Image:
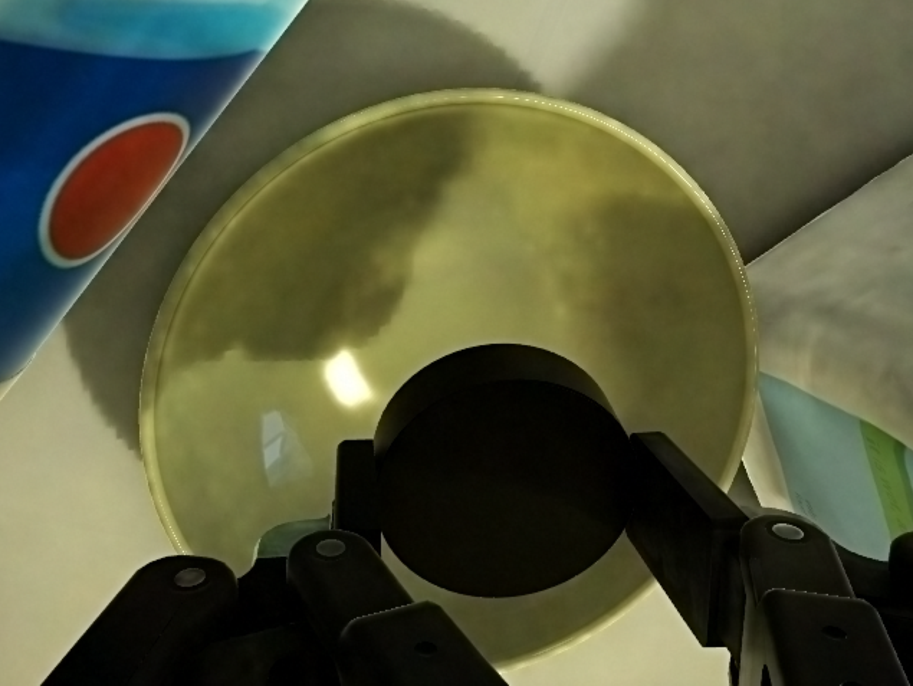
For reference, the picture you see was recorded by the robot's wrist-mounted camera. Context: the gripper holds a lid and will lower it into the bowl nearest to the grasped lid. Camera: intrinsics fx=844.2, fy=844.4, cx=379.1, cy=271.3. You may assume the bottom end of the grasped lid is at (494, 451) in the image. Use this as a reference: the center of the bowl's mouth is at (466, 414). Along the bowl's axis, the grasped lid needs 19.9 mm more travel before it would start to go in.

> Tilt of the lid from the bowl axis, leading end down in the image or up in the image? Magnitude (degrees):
up, 7°
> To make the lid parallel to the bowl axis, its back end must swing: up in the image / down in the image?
up
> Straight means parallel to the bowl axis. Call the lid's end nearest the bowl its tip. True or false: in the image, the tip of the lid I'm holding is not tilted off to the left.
True
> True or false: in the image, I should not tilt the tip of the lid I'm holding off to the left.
False
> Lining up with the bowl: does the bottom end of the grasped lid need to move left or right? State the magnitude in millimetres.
left, 0.2 mm
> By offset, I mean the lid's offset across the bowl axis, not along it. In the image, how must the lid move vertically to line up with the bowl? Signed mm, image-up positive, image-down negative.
-1.0 mm
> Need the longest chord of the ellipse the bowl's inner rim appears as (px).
616 px
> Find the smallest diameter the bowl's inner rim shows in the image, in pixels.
549 px
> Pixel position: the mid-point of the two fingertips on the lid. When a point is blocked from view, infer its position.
(496, 475)
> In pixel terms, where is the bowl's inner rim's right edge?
(748, 393)
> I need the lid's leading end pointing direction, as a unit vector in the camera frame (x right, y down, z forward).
[-0.04, -0.39, 0.92]
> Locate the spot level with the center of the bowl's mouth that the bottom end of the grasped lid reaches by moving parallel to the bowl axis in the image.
(468, 410)
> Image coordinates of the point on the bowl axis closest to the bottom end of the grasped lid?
(493, 456)
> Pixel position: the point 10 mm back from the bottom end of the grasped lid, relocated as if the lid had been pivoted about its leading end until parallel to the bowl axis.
(510, 476)
